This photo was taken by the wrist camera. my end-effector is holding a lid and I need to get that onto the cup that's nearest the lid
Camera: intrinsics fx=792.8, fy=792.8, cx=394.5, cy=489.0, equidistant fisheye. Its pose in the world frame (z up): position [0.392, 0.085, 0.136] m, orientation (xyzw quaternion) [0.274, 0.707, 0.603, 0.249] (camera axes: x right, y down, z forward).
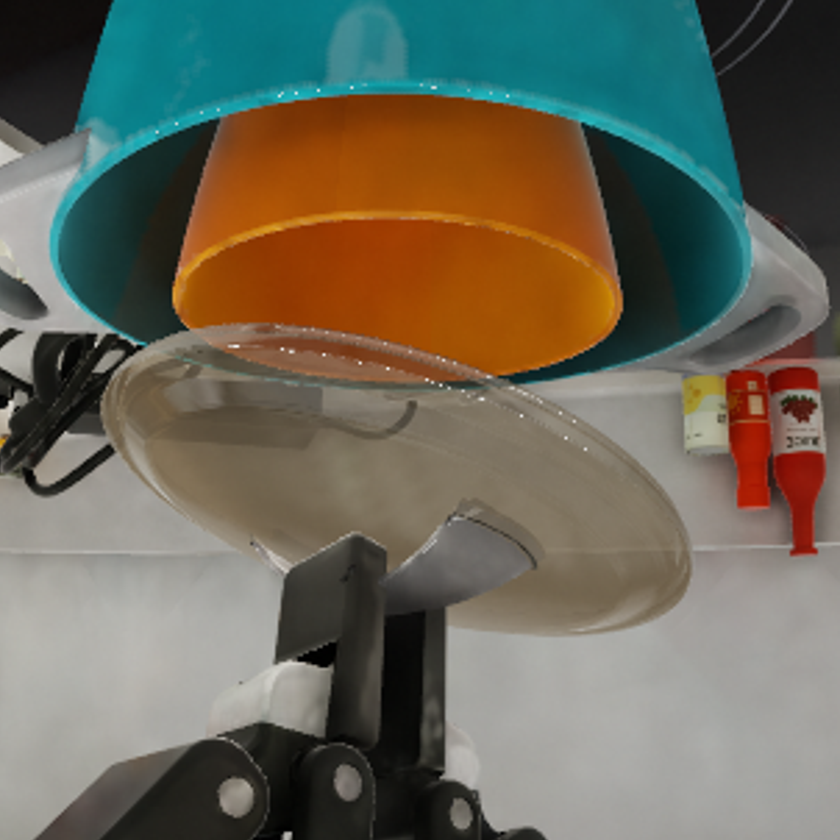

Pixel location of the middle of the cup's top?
(397, 320)
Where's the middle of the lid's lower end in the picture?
(390, 506)
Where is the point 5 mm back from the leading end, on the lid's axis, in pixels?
(383, 530)
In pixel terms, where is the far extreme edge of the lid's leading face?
(374, 585)
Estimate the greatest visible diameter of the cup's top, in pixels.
452
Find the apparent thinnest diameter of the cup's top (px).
167
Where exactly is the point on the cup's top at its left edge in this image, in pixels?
(177, 319)
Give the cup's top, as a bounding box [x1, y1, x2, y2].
[171, 214, 623, 383]
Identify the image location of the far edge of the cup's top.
(395, 382)
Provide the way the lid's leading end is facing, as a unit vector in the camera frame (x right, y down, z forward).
[0.28, -0.88, 0.39]
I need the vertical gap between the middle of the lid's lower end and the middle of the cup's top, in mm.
30
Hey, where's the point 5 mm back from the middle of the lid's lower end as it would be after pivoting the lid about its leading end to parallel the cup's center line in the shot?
(390, 533)
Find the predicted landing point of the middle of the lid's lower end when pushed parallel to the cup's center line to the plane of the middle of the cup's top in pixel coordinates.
(394, 352)
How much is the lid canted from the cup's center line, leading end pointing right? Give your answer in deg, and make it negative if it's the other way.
15
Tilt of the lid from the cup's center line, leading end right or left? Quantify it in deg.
15 degrees right
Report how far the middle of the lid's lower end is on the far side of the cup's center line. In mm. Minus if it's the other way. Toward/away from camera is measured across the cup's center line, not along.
18
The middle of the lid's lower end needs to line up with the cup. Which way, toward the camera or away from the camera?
Toward
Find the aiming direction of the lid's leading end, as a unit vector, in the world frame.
[-0.02, 0.36, -0.93]
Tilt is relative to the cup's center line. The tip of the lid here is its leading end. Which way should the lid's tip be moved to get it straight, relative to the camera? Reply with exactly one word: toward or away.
toward
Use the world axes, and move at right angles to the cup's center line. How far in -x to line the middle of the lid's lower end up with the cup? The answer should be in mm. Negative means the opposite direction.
13
